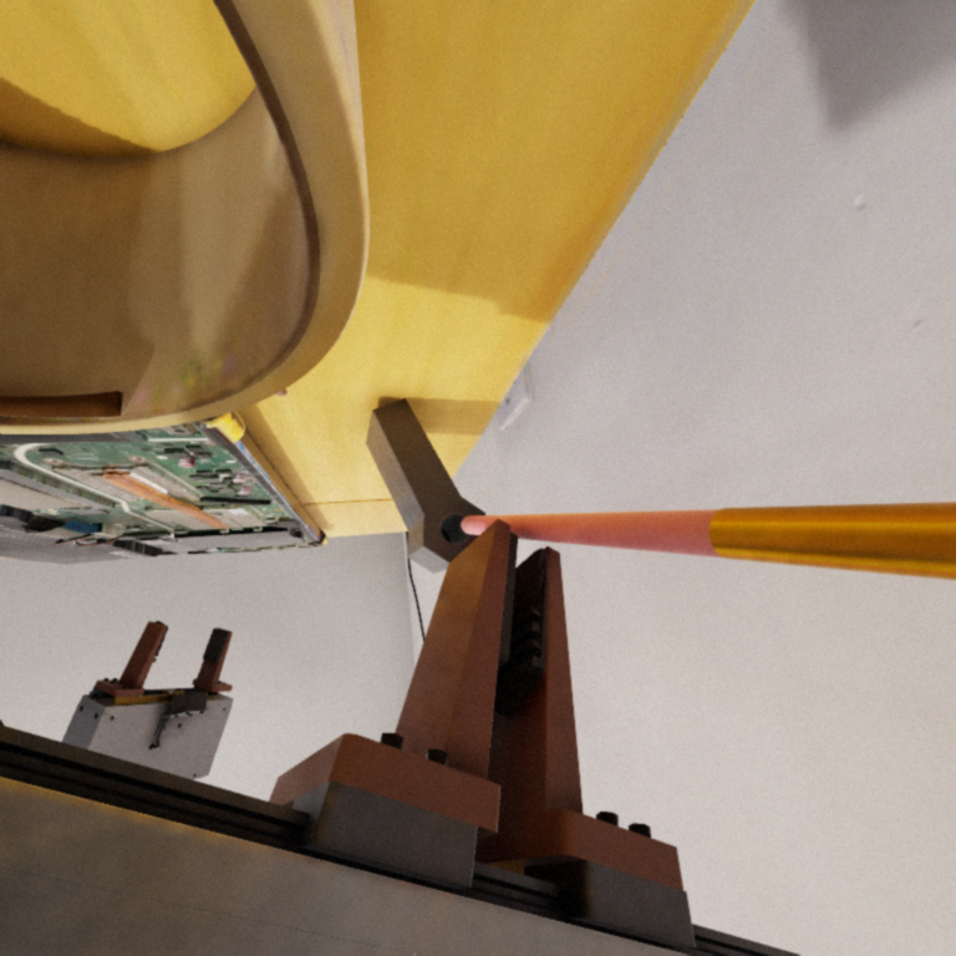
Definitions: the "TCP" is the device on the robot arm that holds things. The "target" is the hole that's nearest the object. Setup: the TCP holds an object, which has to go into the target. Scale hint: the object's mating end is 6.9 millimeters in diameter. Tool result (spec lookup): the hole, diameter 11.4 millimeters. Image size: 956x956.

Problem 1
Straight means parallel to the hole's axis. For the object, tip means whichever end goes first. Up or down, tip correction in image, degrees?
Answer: Down 10°
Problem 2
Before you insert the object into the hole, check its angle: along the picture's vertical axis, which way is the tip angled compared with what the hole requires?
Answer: Up
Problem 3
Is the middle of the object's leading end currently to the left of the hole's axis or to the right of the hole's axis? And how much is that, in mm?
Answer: Right, 4.2 mm
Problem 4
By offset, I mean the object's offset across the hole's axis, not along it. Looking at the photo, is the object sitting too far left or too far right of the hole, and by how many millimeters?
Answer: Too far right, 4.2 mm
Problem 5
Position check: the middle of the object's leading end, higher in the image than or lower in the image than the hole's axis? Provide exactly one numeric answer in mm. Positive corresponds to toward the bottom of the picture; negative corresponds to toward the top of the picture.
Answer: -1.5
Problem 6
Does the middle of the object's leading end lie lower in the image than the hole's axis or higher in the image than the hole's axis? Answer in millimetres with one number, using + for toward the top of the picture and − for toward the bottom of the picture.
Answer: 1.5
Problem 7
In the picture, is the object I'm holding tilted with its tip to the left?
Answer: Yes
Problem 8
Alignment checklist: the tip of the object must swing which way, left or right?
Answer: right
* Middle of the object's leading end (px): (467, 524)
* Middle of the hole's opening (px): (455, 528)
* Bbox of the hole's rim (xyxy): [440, 514, 470, 543]
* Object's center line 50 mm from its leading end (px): (529, 527)
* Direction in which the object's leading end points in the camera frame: [-0.36, 0.08, 0.93]
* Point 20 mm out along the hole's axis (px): (470, 519)
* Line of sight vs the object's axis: 20°
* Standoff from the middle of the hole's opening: 1.5 mm
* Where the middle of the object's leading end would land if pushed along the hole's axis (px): (466, 525)
